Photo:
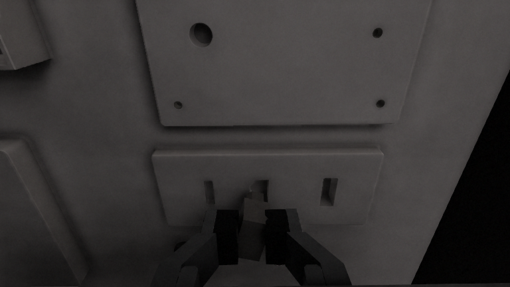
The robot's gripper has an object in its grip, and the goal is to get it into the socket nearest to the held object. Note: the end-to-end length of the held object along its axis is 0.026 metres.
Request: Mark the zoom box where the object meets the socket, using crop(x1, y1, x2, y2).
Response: crop(180, 150, 310, 280)
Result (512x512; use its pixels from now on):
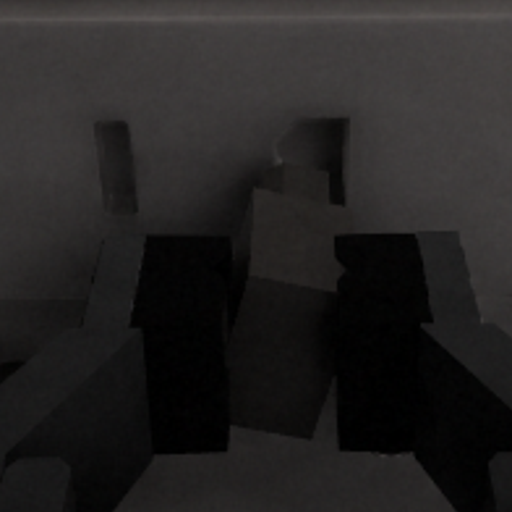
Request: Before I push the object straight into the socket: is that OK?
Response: No. Swing the object's back end 6.2 degrees farther from the camera, pivoting on its leading end. Move the object 4.0 mm right and 1.5 mm closer to the camera. Then guide it straight in.
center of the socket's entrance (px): [311, 172]
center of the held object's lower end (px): [282, 216]
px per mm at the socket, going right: 7.3
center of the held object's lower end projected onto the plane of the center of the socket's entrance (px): [282, 181]
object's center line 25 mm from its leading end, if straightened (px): [279, 373]
